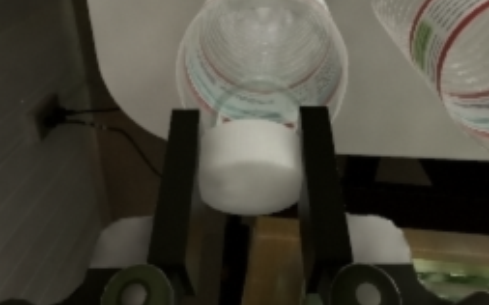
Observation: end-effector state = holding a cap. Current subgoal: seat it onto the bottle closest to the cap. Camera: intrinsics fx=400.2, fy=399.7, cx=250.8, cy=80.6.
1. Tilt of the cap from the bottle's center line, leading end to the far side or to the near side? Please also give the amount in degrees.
20 deg to the near side
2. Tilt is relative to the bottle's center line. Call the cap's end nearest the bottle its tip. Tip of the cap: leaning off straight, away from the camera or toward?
Toward
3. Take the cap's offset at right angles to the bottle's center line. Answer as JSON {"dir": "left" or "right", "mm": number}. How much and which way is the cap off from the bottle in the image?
{"dir": "left", "mm": 1.6}
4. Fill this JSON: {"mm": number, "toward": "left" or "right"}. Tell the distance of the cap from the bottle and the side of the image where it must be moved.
{"mm": 1.6, "toward": "right"}
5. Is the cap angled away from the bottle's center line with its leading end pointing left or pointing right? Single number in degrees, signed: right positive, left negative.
-5
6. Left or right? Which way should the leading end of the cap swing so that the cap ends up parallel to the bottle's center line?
right
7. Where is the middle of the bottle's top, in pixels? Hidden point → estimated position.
(258, 125)
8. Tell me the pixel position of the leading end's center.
(250, 152)
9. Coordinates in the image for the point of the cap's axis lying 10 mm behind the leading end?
(250, 187)
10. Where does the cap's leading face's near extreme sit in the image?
(254, 118)
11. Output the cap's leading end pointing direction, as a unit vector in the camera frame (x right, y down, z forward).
[0.00, -0.72, 0.70]
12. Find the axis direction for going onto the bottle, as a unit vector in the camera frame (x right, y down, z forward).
[0.06, -0.44, 0.90]
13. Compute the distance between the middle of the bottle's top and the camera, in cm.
11.6 cm
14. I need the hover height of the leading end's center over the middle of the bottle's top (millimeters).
12.9
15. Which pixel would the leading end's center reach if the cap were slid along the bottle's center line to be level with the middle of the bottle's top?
(253, 125)
